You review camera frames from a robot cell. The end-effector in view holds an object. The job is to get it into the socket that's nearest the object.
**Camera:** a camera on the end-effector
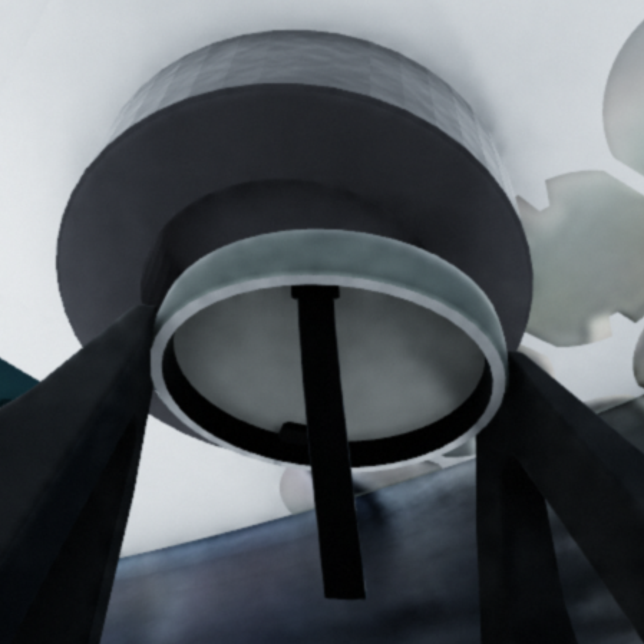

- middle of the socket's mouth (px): [289, 310]
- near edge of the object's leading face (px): [345, 221]
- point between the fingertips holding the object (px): [326, 366]
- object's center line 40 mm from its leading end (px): [304, 618]
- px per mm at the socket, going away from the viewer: 4.6
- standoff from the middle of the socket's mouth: 17 mm
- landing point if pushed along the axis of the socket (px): [334, 263]
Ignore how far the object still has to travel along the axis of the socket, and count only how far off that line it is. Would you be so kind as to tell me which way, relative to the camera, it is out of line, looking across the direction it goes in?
Toward the camera
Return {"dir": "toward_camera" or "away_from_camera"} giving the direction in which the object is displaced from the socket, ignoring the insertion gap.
{"dir": "toward_camera"}
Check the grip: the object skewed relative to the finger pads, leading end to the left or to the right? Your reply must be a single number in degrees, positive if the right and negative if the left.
+1.6
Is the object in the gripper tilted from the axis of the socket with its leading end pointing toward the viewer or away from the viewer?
toward
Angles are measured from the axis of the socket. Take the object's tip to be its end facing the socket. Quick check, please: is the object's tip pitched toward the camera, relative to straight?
Yes
